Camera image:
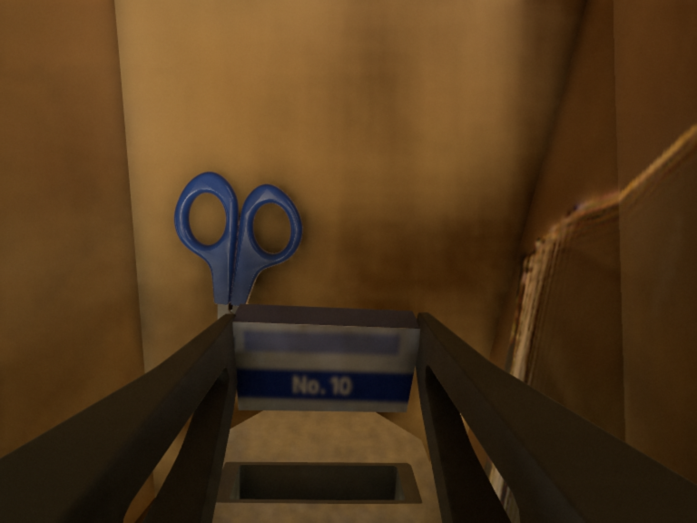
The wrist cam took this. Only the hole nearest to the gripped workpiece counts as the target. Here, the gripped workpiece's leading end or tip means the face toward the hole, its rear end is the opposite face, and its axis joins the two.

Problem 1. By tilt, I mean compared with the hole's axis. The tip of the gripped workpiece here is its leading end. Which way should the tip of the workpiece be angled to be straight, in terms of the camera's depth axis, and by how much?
Toward the camera, 4°
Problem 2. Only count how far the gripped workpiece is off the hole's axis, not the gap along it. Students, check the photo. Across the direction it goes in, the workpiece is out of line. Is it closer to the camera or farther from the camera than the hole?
Farther
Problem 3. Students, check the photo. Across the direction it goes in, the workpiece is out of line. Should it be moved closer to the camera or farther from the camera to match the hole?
Closer
